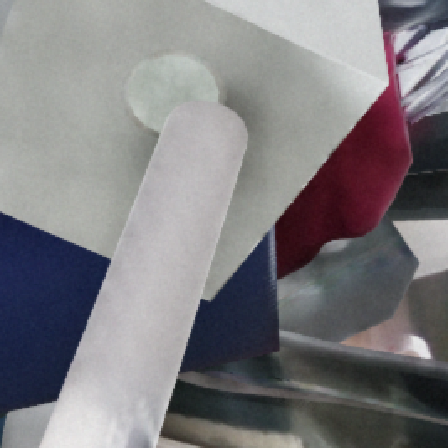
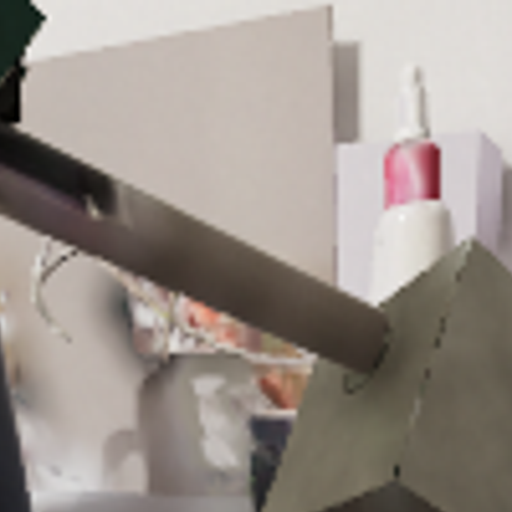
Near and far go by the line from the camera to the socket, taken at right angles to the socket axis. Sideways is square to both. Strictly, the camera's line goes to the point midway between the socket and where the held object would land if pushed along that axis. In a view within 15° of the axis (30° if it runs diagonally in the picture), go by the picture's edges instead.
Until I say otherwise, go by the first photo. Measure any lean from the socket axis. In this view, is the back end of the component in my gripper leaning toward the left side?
Yes

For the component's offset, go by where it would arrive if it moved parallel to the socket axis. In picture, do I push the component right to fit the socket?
No

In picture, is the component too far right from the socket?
Yes

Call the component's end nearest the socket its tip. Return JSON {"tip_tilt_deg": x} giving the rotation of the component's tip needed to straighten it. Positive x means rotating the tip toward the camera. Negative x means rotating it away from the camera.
{"tip_tilt_deg": -9}

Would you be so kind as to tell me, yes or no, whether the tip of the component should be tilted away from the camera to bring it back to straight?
Yes

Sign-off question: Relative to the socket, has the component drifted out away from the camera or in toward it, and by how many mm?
Out away from the camera, 4.4 mm

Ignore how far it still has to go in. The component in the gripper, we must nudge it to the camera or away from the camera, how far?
To the camera, 4.4 mm.

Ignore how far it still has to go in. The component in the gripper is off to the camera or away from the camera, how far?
Away from the camera, 4.4 mm.
